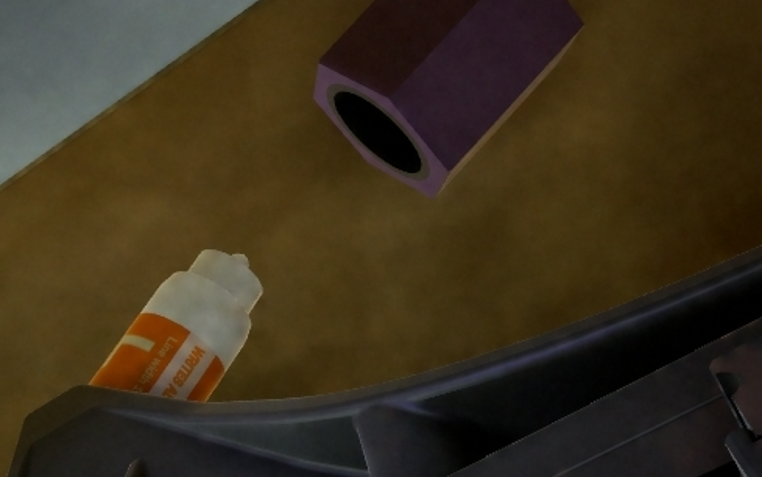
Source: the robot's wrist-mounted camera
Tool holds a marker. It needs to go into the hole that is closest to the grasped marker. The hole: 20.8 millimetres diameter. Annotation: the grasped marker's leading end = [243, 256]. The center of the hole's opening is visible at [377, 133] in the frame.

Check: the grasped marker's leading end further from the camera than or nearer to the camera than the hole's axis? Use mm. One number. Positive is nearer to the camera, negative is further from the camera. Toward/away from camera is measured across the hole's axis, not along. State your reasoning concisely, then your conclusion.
Leading end at [243, 256], hole at [377, 133]
Gap along the axis ≈ 35.1 mm
Pushed straight in, it lands at [380, 108]
Its miss has a component of 20.5 px nearer to the camera
Scale that way ≈ 1.88 px/mm
Offset = 20.5 / 1.88 = 10.9 mm
Final answer: 10.9

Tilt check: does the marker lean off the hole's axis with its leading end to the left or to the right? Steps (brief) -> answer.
Leading end at [243, 256]
20 mm back along its center line: [180, 346]
If it were straight, that would be at [163, 342]
The difference has a component of 15.1 px to the right
At about 5.99 px/mm, that's 15.1 / 5.99 = 2.5 mm
Its rear end leans asin(2.5 / 20) = 7° that way, so its leading end points to the left
Final answer: left

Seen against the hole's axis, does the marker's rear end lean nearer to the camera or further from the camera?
nearer
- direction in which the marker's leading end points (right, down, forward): [0.54, -0.77, 0.33]
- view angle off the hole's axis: 72°
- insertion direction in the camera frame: [0.68, -0.73, 0.06]
